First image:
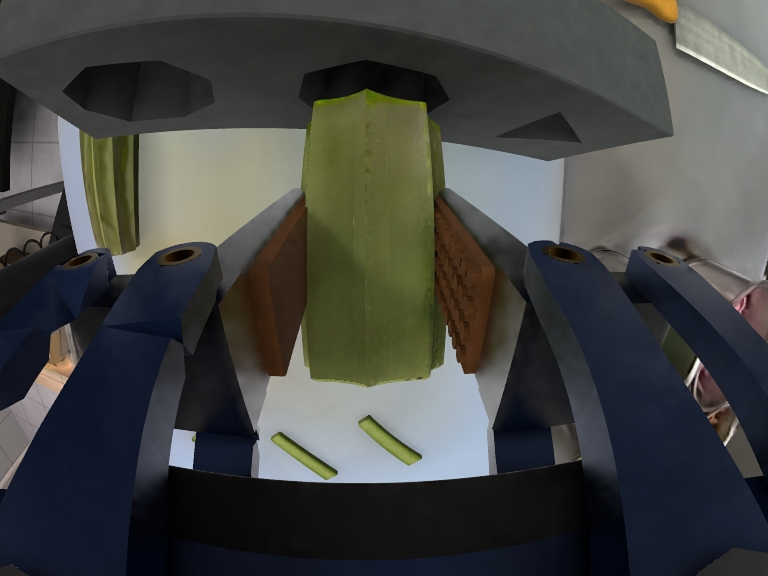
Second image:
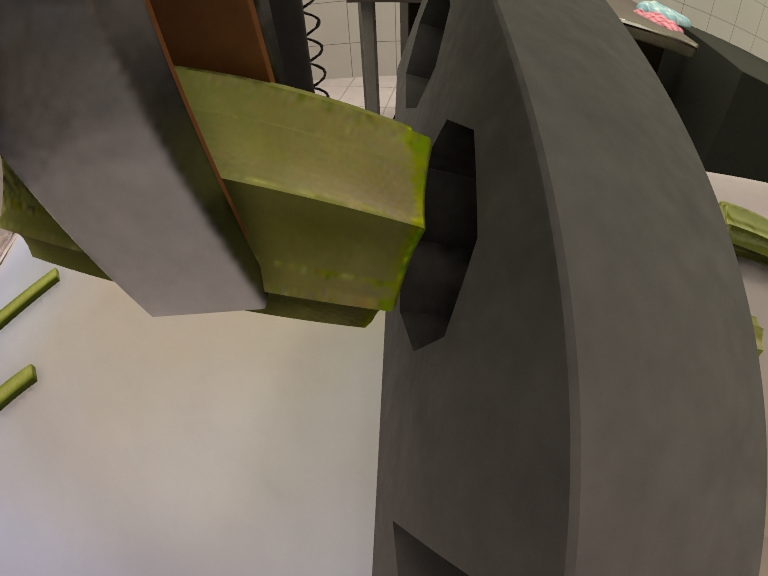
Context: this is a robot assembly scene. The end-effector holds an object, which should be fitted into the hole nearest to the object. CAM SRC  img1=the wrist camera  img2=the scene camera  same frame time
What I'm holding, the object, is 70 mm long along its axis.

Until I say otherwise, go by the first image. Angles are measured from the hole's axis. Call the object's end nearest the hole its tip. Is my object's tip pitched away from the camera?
Yes.
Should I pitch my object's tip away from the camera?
No.
